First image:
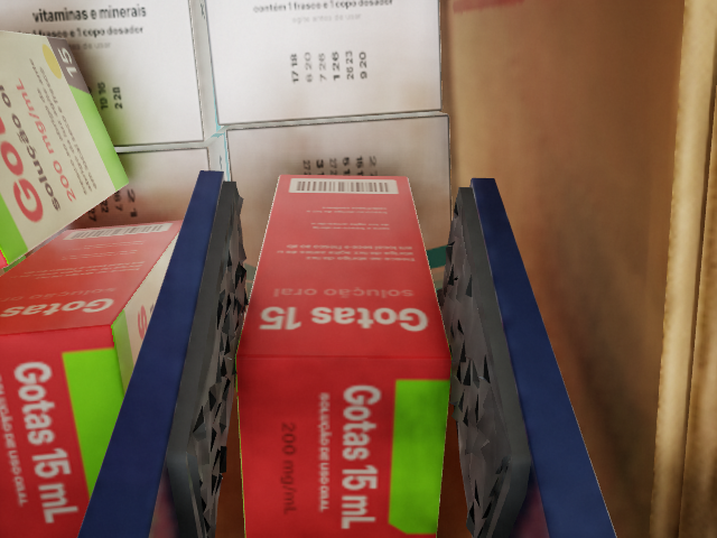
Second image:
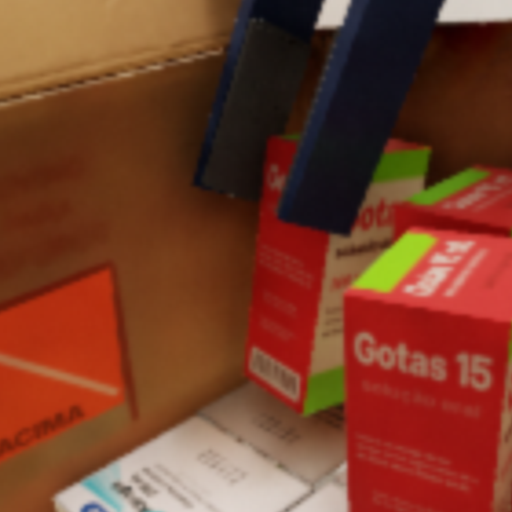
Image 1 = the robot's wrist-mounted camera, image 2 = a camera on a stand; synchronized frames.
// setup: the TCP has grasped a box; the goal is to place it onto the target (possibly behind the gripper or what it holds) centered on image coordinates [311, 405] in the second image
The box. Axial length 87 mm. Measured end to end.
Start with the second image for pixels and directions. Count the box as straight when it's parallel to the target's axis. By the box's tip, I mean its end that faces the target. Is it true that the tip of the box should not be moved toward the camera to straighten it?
Yes
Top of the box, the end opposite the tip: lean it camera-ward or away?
Camera-ward
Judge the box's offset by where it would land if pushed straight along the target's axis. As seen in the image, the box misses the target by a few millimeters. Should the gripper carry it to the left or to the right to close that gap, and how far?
To the left, 1 mm
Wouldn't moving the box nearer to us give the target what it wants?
No
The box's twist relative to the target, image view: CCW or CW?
CW
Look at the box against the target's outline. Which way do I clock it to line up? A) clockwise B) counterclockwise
B
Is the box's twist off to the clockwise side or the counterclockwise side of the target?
clockwise
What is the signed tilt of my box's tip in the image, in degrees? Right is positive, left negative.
-10.1°
